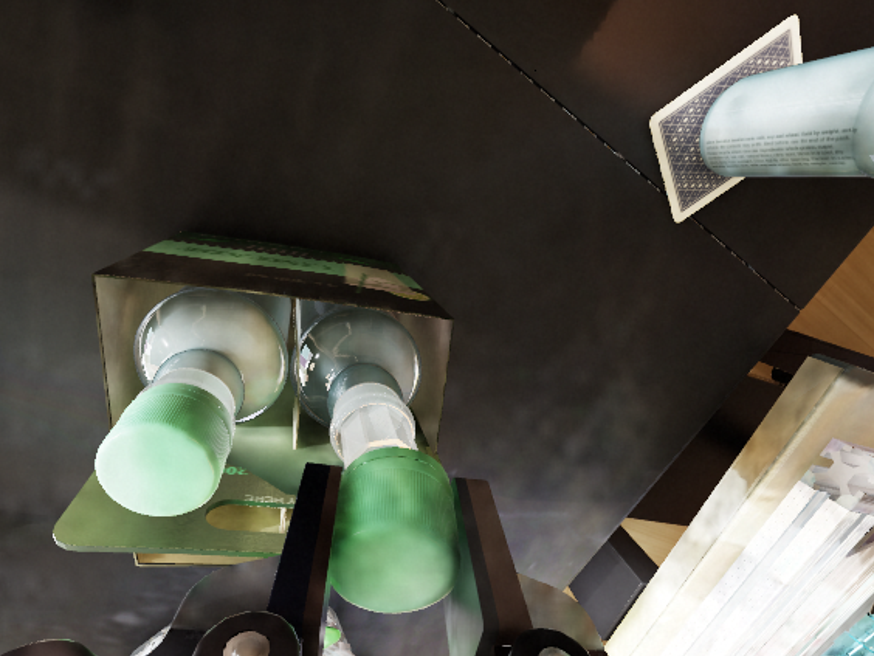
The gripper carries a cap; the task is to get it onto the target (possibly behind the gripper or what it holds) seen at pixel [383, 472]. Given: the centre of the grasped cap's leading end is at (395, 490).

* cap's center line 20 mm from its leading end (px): (394, 563)
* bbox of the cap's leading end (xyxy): [339, 446, 449, 529]
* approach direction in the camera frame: [-0.21, -0.47, 0.86]
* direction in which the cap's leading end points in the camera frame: [-0.03, -0.54, 0.84]
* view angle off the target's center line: 36 degrees
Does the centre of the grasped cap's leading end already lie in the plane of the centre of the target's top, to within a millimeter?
no
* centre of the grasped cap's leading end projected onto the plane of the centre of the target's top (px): (385, 456)
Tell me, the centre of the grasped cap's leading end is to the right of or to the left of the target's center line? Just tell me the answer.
right
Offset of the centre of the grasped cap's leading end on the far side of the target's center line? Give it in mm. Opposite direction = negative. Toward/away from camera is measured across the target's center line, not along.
-4.7
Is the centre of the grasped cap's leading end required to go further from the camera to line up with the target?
yes
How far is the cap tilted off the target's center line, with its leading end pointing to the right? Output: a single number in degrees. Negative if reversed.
11
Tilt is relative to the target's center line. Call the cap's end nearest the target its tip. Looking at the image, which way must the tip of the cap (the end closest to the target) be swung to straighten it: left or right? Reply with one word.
left
